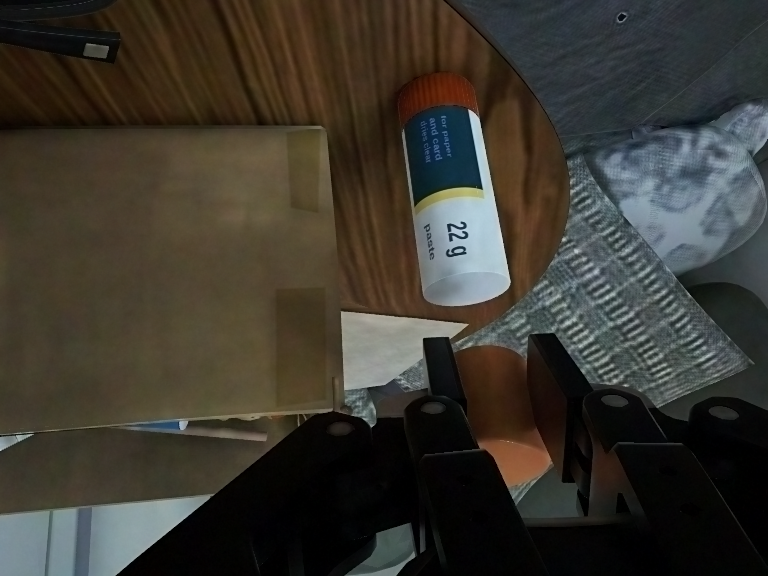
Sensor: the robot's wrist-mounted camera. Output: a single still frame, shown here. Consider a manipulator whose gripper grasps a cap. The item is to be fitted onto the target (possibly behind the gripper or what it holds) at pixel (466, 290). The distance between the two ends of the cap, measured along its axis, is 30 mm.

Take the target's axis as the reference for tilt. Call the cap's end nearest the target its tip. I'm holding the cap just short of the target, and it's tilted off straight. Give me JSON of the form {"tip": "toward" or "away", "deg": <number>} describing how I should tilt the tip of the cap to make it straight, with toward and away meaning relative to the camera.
{"tip": "toward", "deg": 23}
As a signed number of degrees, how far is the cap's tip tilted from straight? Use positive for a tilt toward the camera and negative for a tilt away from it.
-23°
